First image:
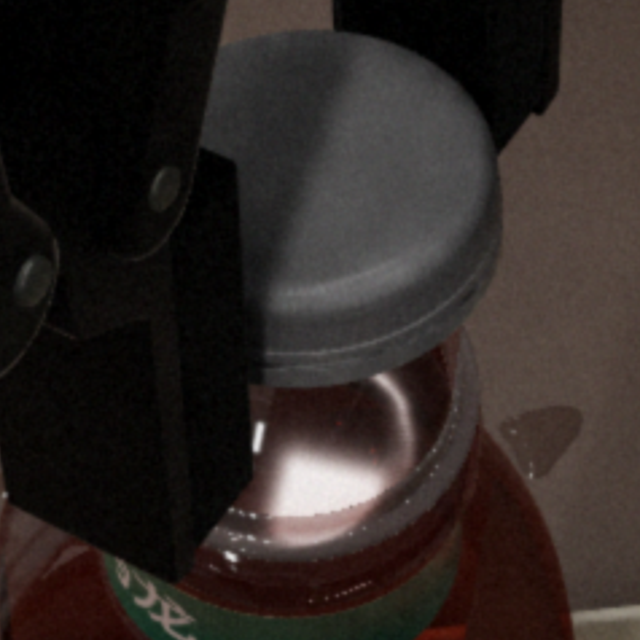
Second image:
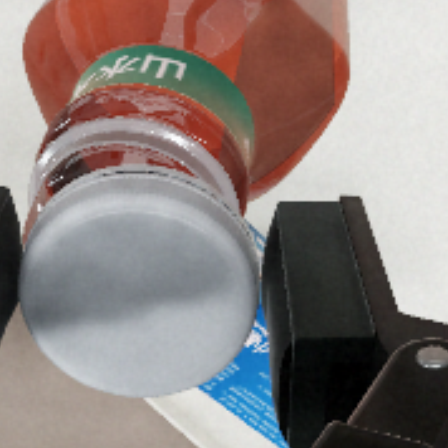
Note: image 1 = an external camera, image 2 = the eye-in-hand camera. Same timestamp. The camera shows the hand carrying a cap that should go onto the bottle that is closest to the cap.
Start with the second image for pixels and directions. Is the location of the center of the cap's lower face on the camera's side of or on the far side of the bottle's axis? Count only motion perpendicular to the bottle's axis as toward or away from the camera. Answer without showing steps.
camera's side
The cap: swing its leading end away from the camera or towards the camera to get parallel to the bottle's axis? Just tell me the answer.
towards
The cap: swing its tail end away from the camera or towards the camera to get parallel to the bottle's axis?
away
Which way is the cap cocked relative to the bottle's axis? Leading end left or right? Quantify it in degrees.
3° left
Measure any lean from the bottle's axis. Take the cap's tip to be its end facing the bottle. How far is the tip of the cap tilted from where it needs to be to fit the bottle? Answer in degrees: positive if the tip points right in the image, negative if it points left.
-3°
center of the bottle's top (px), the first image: [291, 318]
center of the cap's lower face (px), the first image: [305, 237]
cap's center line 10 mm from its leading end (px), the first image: [300, 170]
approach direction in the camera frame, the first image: [0.03, 0.44, 0.90]
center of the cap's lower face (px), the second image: [141, 271]
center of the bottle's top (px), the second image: [117, 255]
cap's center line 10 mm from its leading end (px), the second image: [137, 299]
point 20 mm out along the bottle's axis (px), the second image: [93, 325]
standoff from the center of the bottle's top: 6.7 mm
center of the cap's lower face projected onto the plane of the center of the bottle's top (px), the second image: [148, 249]
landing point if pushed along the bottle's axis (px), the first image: [303, 271]
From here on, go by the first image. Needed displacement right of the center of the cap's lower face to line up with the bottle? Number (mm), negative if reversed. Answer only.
-1.0
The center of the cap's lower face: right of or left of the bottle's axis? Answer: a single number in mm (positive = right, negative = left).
1.0
